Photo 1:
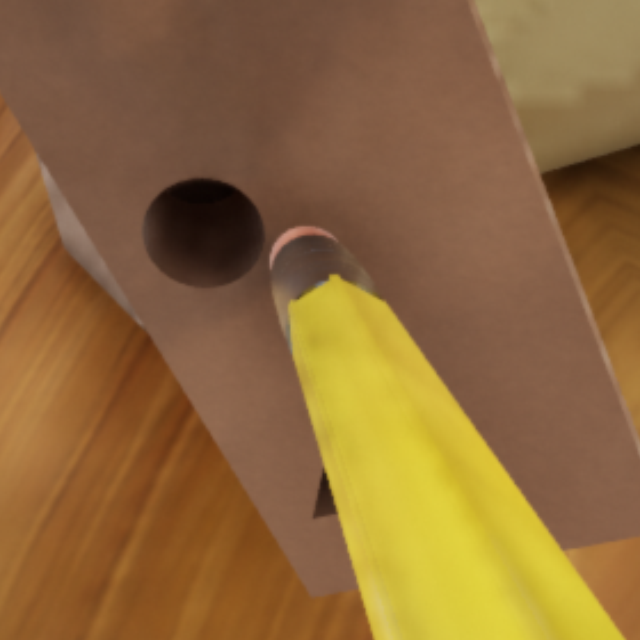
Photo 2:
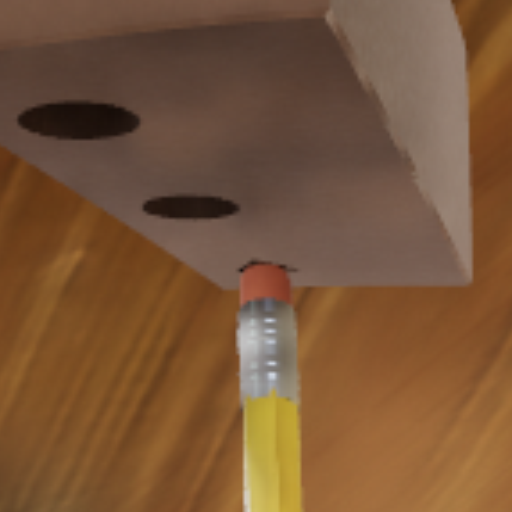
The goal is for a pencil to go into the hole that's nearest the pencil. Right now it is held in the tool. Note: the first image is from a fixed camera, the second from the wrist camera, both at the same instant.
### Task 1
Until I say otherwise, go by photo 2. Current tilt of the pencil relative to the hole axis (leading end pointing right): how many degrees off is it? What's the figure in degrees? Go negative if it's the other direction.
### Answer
-2
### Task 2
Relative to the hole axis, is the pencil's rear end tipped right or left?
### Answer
Right
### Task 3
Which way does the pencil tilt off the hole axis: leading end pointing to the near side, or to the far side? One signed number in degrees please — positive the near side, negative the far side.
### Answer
-16
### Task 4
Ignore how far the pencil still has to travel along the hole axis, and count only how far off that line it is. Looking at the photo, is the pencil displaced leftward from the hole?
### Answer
No
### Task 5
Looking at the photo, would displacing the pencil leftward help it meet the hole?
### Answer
Yes
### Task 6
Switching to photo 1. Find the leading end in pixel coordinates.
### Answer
[306, 260]
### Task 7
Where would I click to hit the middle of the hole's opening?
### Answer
[202, 235]
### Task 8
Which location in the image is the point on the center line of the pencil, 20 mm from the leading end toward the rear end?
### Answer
[342, 337]
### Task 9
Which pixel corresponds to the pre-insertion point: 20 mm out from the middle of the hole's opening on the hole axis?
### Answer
[206, 350]
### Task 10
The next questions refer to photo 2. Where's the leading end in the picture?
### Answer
[264, 273]
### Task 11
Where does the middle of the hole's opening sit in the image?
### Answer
[190, 207]
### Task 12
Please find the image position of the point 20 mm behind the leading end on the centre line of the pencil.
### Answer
[270, 415]
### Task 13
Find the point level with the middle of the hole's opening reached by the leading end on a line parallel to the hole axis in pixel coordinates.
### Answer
[264, 207]
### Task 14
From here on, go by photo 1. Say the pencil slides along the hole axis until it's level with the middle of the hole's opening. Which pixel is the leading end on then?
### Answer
[294, 216]
